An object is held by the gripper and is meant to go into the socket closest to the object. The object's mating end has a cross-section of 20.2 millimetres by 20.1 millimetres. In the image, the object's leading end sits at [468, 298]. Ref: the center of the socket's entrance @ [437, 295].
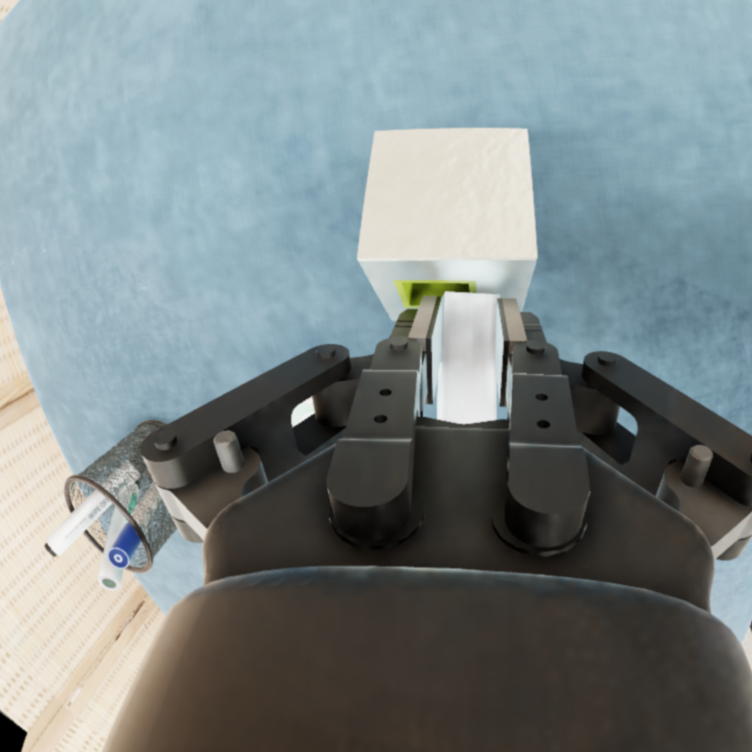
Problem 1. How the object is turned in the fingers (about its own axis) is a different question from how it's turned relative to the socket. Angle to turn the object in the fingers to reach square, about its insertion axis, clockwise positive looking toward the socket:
-9°
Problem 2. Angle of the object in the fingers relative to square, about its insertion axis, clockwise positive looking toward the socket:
+9°
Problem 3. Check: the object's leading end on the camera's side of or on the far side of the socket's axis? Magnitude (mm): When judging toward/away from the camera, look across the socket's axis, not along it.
1.5 mm to the far side
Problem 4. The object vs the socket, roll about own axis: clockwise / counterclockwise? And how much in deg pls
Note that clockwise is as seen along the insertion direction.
9° clockwise
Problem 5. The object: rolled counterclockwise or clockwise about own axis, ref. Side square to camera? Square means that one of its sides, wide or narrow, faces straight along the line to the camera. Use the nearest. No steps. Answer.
Clockwise
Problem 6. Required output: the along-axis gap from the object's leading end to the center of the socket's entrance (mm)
0.7
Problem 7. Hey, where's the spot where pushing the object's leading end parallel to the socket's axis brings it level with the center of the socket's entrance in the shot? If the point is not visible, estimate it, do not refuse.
[468, 297]
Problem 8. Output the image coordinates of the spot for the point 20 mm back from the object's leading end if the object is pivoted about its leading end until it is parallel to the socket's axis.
[468, 351]
